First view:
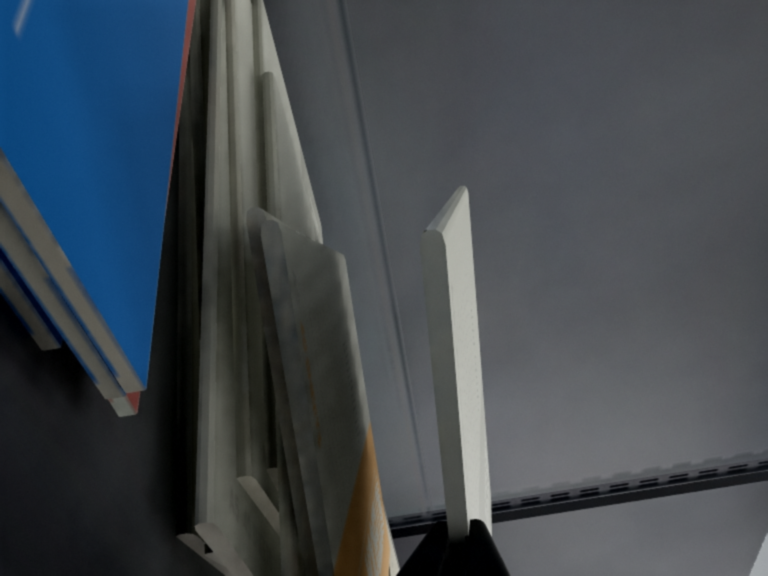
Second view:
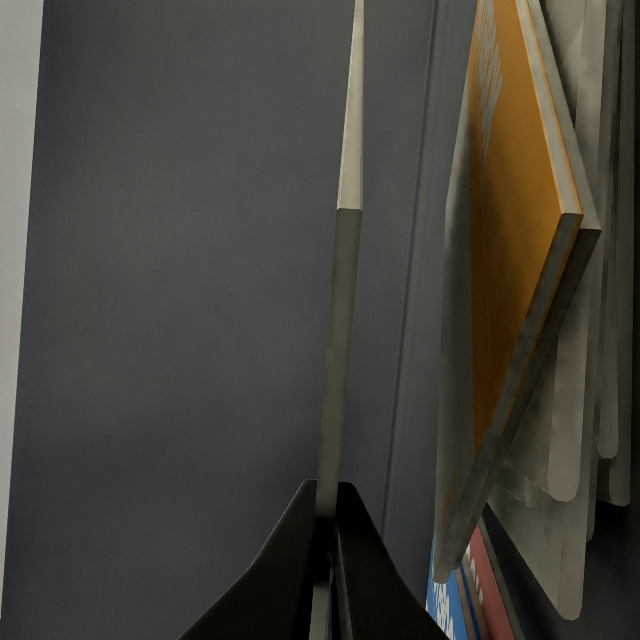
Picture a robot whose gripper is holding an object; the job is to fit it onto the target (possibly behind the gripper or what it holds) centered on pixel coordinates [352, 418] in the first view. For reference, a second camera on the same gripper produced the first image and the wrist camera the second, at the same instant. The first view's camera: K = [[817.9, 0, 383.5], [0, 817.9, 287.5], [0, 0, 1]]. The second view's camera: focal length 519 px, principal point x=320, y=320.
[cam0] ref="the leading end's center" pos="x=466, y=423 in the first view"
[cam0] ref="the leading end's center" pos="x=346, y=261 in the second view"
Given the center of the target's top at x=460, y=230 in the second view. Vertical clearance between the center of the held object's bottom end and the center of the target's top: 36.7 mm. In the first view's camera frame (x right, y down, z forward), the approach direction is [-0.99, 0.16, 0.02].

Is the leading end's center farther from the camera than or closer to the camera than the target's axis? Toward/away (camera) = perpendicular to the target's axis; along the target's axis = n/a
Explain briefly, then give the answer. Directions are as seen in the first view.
The first view: leading end at x=466, y=423, target at x=352, y=418
The second view: leading end at x=346, y=261, target at x=460, y=230
Let g be the gap along the axis, d the offset away from the first view's camera, and s the offset downward in the first view
s ≈ 7.4 mm
In the first view it looks 34.4 mm out along the axis: 1.0 g + 0.09 d = 34.4
In the second view it looks 12.2 mm across the axis (down is positive): -0.72 d - 0.69 s = 12.2
Solving: g = 36.6 mm, d = -24.0 mm
Final answer: closer
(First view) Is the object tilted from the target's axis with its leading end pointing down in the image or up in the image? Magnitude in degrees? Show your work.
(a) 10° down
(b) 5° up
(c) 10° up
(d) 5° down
Leading end at x=466, y=423
10 mm back along its center line: x=498, y=421
If it were straight, that would be at x=498, y=418
The difference has a component of 3.0 px down in the image
At about 3.31 px/mm, that's 3.0 / 3.31 = 0.9 mm
Its back end leans asin(0.9 / 10) = 5° that way, so its leading end points up in the image
Final answer: b
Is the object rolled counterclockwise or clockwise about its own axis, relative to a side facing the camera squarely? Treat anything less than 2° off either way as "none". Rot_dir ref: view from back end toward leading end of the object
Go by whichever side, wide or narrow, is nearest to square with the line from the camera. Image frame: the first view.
counterclockwise
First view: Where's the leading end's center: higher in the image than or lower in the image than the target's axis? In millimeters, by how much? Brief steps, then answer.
Leading end at x=466, y=423, target at x=352, y=418
Gap along the axis ≈ 36.7 mm
Pushed straight on, it lands at x=348, y=442
Its miss has a component of 23.1 px down in the image
Scale that way ≈ 3.12 px/mm
Offset = 23.1 / 3.12 = 7.4 mm
Final answer: 7.4 mm lower
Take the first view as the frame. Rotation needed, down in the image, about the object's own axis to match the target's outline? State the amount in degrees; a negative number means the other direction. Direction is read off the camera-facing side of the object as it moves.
-8
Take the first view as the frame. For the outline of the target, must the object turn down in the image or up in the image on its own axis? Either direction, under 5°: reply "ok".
up
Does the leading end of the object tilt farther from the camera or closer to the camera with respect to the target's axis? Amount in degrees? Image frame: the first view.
6° farther
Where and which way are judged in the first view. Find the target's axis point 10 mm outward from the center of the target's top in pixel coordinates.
x=381, y=413
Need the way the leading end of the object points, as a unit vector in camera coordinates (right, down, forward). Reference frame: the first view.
[-0.99, 0.09, 0.14]
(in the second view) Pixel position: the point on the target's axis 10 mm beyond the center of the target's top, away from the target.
x=431, y=228
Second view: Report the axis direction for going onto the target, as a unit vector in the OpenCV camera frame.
[0.98, 0.10, -0.16]
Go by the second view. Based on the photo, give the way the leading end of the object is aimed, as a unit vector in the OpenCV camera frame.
[1.00, 0.06, -0.03]
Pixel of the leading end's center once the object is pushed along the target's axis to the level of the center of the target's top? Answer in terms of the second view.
x=461, y=270
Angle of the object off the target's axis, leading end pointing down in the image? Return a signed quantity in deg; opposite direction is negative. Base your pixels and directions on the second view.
-1
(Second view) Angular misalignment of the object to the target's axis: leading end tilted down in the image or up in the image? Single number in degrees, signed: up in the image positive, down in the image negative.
1
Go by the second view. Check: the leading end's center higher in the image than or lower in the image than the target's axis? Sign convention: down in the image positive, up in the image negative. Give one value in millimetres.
13.0
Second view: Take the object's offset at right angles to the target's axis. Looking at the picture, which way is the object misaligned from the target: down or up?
Down
